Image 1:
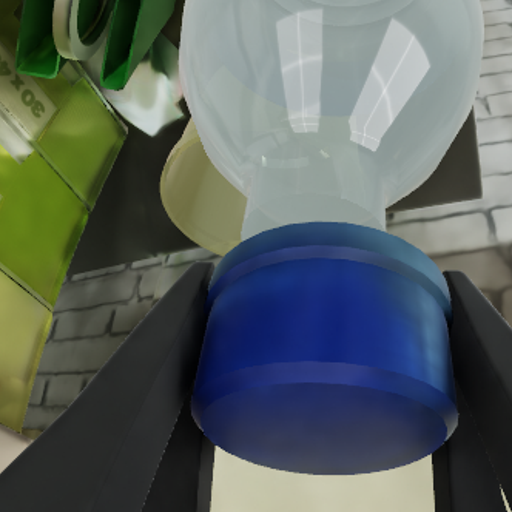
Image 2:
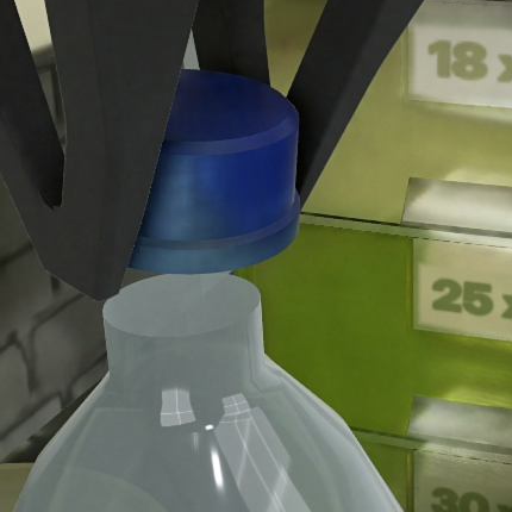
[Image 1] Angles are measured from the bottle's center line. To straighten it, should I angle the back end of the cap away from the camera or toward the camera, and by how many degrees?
Away from the camera, 8 degrees
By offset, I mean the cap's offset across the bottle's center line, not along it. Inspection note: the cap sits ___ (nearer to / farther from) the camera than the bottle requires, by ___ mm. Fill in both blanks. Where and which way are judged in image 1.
Nearer to, 6.9 mm
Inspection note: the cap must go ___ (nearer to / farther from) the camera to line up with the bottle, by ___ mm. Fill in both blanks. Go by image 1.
Farther from, 6.9 mm
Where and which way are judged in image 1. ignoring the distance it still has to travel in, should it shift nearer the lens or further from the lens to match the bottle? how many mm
further from the lens, 6.9 mm
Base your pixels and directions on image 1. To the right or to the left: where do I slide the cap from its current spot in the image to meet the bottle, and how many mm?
To the left, 3.1 mm
